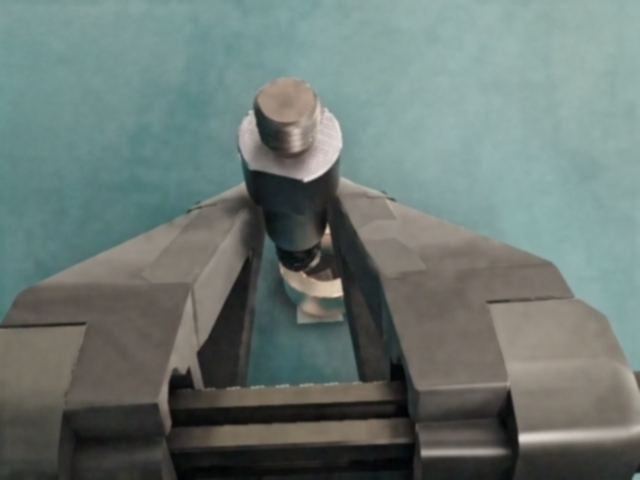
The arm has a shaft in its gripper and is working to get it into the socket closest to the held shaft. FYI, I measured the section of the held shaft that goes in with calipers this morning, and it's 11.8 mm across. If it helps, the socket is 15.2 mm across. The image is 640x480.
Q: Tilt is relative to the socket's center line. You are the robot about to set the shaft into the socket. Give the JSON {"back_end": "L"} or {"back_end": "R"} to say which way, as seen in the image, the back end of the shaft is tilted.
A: {"back_end": "R"}

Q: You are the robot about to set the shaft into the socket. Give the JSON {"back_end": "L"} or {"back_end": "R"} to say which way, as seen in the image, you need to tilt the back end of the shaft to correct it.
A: {"back_end": "L"}

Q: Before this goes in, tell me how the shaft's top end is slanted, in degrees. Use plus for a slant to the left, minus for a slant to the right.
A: -3°

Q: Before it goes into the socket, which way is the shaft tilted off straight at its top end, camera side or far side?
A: Camera side

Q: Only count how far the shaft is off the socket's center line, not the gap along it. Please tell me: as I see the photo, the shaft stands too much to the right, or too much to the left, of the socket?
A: Too much to the left

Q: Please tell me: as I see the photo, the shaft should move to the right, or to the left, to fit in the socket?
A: To the right
